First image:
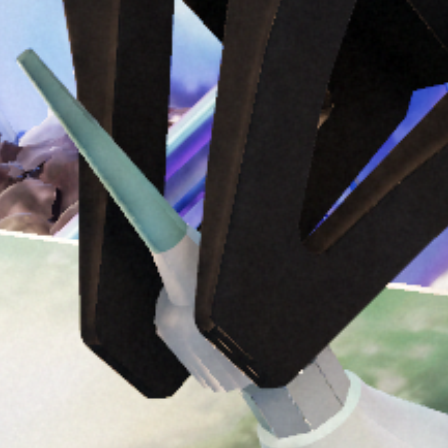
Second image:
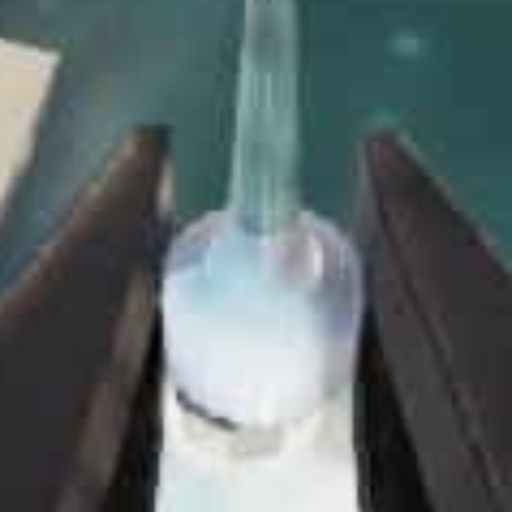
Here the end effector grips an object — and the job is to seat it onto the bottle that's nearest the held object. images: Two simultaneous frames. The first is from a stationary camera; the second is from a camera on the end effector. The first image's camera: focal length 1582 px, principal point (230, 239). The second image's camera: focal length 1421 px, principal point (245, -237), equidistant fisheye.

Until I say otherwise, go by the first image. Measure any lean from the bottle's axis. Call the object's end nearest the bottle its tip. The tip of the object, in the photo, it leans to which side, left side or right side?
right
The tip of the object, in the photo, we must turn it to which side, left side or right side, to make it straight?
left
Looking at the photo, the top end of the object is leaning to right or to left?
left
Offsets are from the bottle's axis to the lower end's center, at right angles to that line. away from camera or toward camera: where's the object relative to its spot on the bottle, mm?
away from camera, 1.1 mm
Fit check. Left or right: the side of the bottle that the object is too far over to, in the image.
Left
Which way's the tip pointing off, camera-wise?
Away from the camera.
